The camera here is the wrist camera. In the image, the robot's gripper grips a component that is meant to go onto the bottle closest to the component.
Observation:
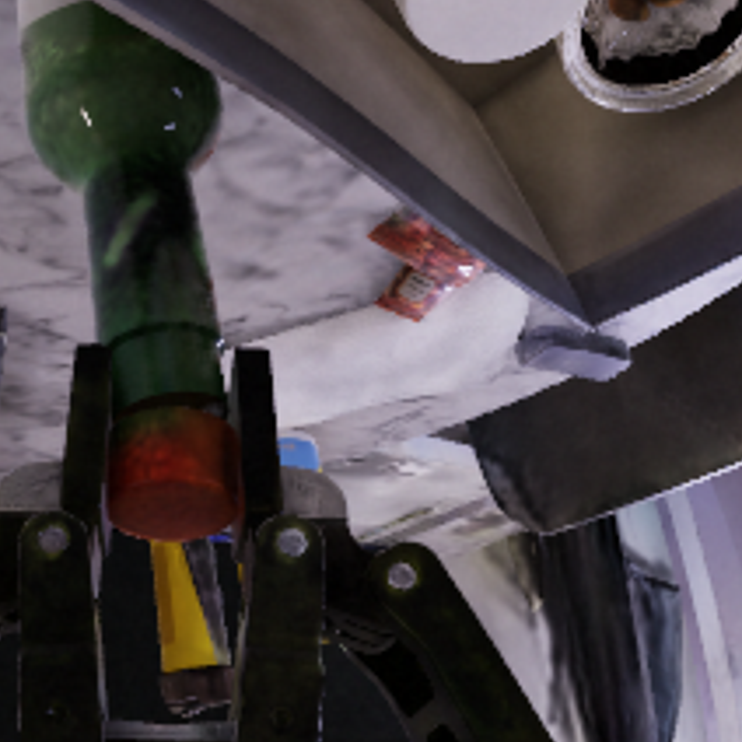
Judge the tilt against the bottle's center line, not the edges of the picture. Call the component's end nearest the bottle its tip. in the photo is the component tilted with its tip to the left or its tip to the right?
right

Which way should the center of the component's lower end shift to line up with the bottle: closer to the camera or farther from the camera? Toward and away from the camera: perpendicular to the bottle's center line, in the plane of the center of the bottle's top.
closer

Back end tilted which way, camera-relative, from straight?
Toward the camera.

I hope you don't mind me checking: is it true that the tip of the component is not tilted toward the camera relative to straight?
Yes

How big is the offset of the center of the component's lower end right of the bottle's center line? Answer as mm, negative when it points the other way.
-1

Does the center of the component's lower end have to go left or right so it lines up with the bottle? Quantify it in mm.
right, 1 mm

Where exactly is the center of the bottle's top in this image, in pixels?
[171, 418]

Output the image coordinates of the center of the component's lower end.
[172, 443]

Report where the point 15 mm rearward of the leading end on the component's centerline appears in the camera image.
[172, 513]

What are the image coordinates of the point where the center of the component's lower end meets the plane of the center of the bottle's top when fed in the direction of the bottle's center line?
[169, 424]

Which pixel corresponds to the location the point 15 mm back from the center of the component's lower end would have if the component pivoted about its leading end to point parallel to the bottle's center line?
[182, 517]
